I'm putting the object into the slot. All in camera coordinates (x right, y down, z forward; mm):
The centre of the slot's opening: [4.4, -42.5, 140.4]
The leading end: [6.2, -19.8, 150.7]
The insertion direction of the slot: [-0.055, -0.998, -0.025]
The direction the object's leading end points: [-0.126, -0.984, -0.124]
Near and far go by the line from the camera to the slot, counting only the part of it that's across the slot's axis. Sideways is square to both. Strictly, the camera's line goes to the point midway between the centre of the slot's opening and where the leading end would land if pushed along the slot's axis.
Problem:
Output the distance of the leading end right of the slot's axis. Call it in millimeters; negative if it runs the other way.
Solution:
+0.1
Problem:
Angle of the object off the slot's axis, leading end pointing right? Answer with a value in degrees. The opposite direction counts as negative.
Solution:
-3.8
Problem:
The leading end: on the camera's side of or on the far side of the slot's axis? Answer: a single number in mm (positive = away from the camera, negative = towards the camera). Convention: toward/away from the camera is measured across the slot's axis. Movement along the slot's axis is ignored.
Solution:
+9.8
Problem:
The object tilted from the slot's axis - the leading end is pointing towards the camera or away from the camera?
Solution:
Towards
